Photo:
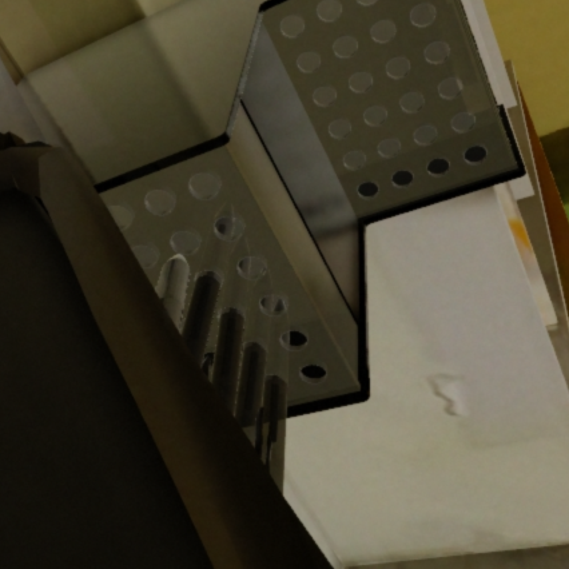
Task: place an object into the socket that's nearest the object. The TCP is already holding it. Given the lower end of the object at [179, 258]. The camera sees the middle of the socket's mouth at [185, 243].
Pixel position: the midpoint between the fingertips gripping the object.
[126, 444]
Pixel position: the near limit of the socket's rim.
[188, 232]
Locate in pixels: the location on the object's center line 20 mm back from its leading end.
[175, 275]
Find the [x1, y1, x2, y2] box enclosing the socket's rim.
[171, 232, 198, 254]
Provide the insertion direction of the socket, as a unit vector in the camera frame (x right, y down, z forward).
[0.20, -0.58, 0.79]
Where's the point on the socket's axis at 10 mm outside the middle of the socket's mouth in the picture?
[180, 258]
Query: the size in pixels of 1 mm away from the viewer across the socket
2.0
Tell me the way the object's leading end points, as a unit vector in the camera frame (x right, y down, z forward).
[0.08, -0.28, 0.96]
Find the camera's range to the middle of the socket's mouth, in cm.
30.3 cm
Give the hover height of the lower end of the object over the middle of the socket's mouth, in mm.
9.9 mm
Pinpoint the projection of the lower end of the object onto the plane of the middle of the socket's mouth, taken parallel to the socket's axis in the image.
[184, 242]
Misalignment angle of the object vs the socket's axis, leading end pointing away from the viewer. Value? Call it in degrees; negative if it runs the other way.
21
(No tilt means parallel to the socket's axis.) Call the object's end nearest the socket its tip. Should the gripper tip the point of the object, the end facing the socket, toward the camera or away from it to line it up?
Toward the camera
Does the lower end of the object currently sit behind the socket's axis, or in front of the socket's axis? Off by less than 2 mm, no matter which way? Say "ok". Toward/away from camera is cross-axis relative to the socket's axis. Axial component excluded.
ok
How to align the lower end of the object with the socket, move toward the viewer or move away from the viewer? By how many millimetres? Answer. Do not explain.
away, 0.2 mm
